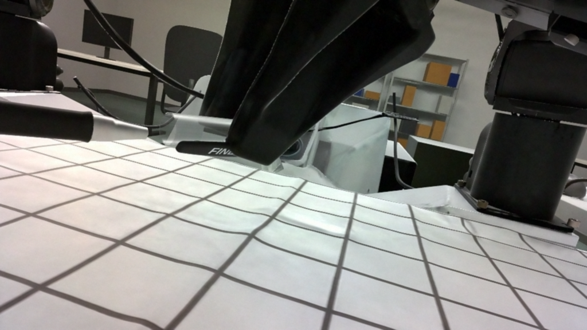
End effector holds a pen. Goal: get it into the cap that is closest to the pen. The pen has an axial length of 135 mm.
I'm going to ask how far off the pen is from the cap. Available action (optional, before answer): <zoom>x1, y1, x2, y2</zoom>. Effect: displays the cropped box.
<zoom>20, 80, 210, 270</zoom>
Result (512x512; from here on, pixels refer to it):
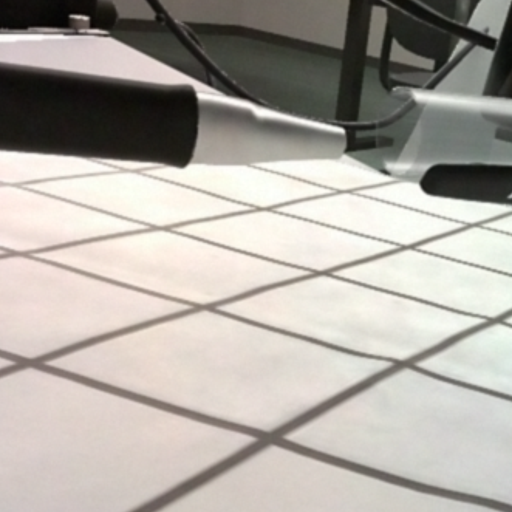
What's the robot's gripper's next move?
Swing the pen's back end 3° down in the image and 10° towards the camera, pivoting on its leading end. Shift the pen 1.6 mm up in the image and 7.9 mm towards the camera. Then push it straight in.
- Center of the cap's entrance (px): (398, 131)
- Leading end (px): (342, 143)
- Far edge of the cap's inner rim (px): (377, 130)
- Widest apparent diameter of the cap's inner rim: 83 px
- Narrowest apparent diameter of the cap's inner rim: 44 px
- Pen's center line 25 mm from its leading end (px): (74, 114)
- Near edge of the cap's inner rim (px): (421, 133)
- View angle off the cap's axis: 60°
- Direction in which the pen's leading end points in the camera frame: [0.77, 0.05, 0.64]
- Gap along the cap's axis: 2.2 mm
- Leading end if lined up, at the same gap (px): (379, 130)
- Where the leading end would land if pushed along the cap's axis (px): (361, 144)
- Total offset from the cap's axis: 8.0 mm
